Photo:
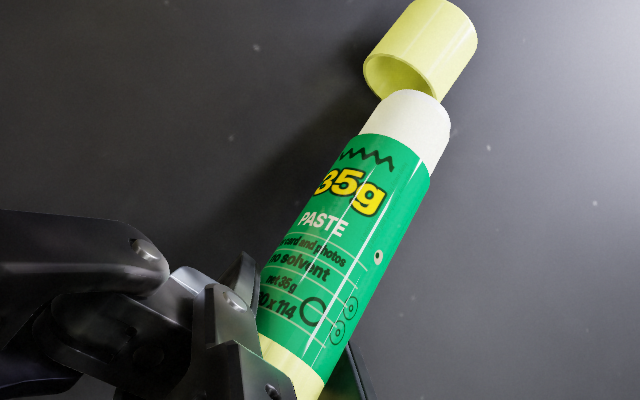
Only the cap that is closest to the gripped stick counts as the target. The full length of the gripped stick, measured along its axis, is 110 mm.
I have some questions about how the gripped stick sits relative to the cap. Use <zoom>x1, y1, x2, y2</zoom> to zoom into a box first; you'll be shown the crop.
<zoom>240, 0, 630, 390</zoom>
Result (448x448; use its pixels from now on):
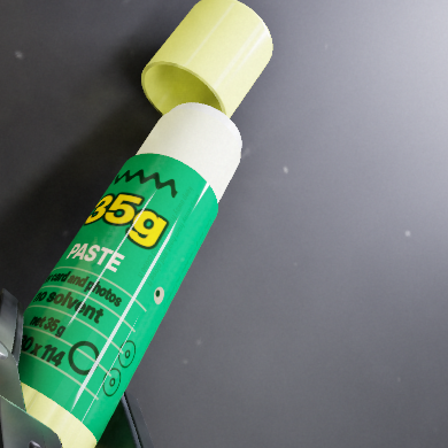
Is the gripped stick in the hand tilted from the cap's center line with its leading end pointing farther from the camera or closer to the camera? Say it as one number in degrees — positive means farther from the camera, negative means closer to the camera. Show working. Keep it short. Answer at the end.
If it were straight, the gripped stick would be seen about 59° from end-on
It's seen about 47° from end-on
Its back end leans 59 - 47 = 12° closer to the camera, so its leading end points farther from the camera
Final answer: 12
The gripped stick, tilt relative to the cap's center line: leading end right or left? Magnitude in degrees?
Left, 3°
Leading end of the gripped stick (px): (202, 134)
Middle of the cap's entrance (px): (182, 99)
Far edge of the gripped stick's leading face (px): (186, 156)
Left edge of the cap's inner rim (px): (145, 73)
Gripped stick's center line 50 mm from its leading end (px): (128, 259)
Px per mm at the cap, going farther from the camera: 1.8
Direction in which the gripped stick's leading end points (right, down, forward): [0.48, -0.73, 0.48]
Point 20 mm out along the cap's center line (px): (146, 147)
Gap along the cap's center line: 6.0 mm
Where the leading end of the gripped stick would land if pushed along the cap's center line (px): (213, 120)
